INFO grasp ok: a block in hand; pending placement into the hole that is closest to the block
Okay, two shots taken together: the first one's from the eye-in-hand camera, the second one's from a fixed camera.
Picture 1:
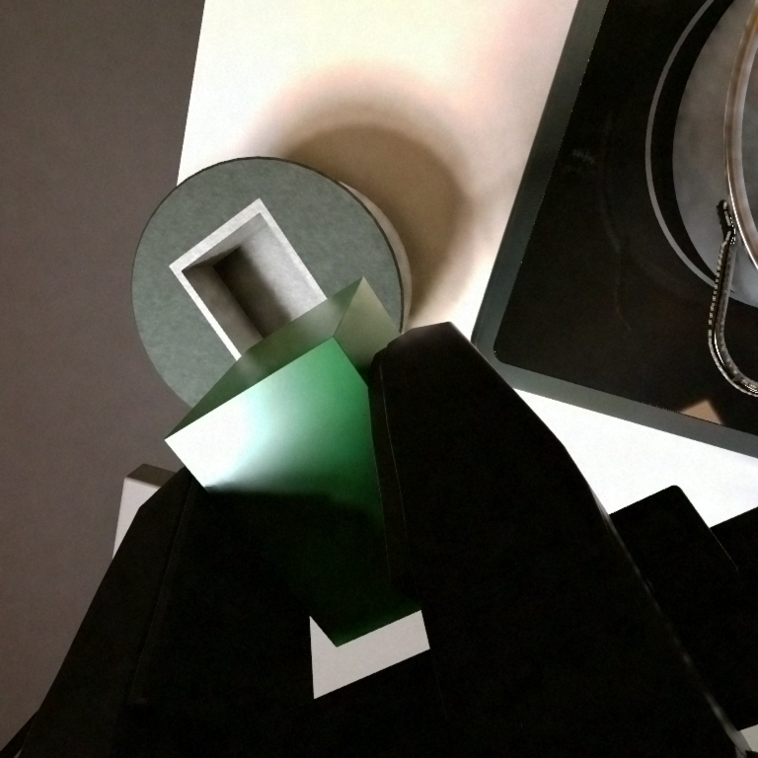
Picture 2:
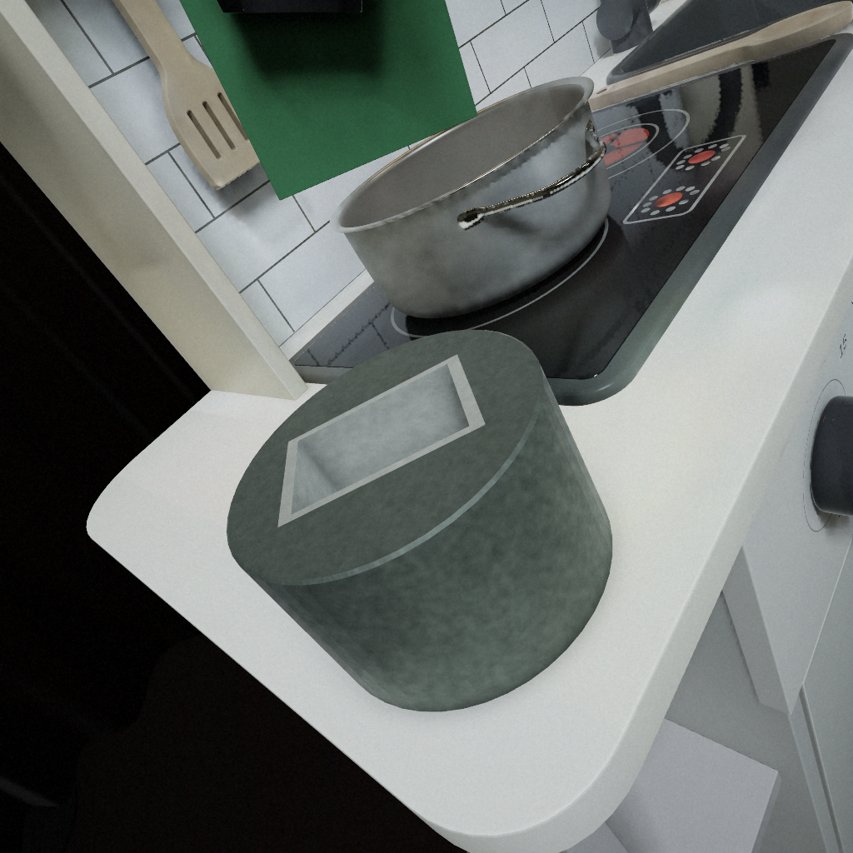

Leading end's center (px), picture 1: (362, 398)
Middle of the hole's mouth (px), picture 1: (263, 305)
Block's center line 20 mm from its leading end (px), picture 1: (349, 449)
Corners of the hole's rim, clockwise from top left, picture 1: (180, 270), (259, 212), (346, 340), (267, 392)
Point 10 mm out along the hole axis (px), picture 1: (251, 310)
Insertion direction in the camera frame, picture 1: [0.10, -0.25, 0.96]
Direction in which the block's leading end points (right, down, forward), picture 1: [0.07, -0.36, 0.93]
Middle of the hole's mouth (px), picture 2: (374, 434)
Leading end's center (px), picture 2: (373, 146)
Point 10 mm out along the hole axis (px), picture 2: (350, 399)
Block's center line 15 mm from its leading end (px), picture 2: (341, 63)
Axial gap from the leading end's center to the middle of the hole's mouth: 46 mm
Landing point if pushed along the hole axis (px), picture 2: (470, 335)
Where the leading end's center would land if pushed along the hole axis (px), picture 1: (384, 349)
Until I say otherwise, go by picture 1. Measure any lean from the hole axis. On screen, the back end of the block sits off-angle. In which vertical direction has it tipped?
Down
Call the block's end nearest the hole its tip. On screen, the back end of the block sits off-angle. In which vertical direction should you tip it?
Up
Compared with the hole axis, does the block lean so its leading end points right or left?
Left
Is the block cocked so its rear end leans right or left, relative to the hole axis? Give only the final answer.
Right
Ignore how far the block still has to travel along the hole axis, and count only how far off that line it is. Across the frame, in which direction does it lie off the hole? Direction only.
right
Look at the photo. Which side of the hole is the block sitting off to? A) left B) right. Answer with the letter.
B
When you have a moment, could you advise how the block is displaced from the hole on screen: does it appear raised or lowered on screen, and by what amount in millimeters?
Lowered, 11 mm
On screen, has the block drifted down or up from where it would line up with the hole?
Down
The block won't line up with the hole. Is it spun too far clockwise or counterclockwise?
It's spun 2° too far clockwise.
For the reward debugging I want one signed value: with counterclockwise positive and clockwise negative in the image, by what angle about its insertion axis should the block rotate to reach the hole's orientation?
2°
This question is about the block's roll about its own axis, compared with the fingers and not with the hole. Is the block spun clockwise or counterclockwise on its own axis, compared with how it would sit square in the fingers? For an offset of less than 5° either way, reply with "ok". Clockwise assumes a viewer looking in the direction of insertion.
ok
